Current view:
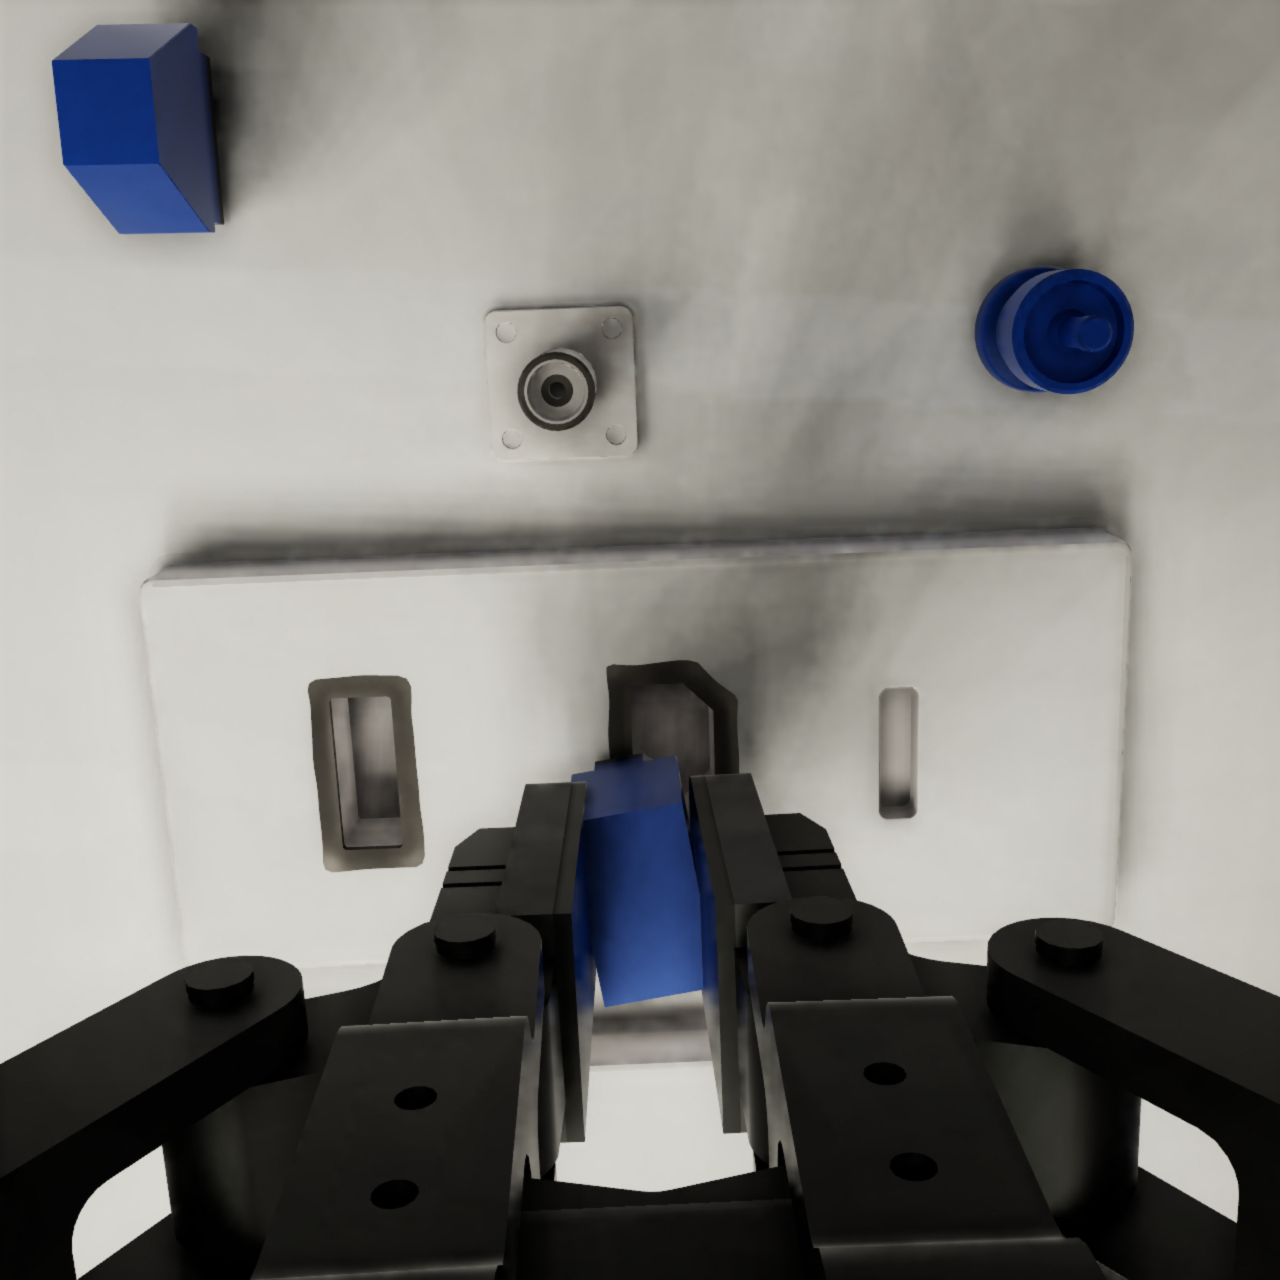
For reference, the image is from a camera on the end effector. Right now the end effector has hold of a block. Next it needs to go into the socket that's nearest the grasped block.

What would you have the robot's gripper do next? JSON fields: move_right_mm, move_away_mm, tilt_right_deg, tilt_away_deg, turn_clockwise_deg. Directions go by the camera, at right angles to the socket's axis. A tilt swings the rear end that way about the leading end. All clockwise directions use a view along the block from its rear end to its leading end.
{"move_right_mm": 4.7, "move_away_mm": -7.1, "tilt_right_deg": 0, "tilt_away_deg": 1, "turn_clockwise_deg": 0}

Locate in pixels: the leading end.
(639, 819)

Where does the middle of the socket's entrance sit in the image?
(673, 758)

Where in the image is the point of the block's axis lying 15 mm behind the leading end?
(641, 865)

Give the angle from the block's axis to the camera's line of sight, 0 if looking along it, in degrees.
20.0

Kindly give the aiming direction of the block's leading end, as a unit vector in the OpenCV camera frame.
[-0.01, -0.22, 0.98]

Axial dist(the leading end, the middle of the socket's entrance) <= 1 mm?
yes

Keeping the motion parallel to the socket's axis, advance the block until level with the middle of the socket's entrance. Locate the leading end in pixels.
(639, 817)

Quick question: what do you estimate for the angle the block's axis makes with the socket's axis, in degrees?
1.0
